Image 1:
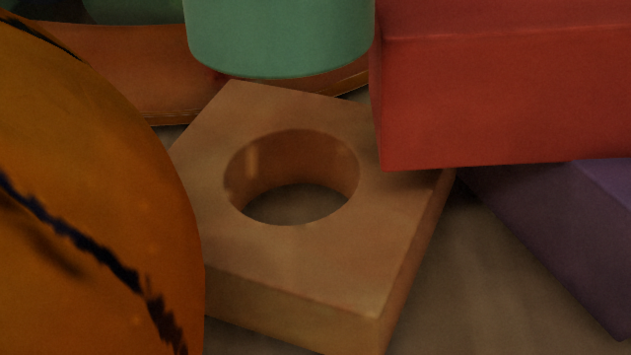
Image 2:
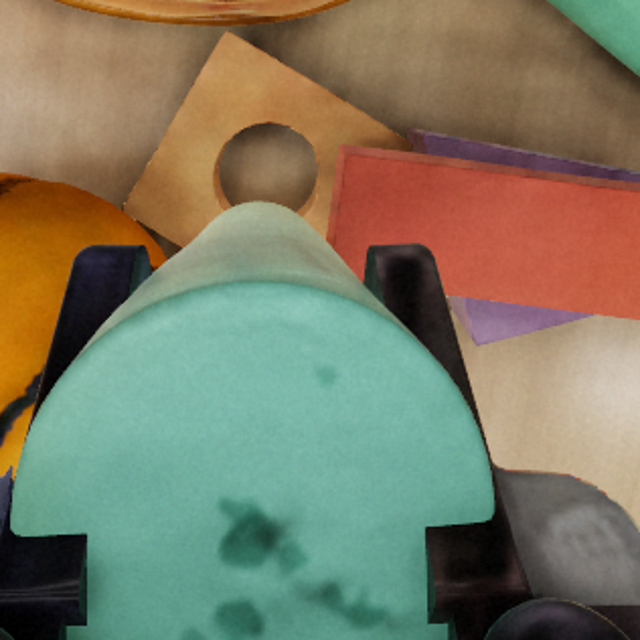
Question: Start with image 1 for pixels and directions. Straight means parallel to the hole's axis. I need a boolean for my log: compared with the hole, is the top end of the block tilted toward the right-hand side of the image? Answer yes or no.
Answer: yes

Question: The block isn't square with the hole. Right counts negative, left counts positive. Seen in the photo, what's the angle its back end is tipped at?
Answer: -2°

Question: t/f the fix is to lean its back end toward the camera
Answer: true

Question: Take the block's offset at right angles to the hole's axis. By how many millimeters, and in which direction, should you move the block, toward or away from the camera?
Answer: 18.9 mm away from the camera

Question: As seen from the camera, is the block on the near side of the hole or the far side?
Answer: near
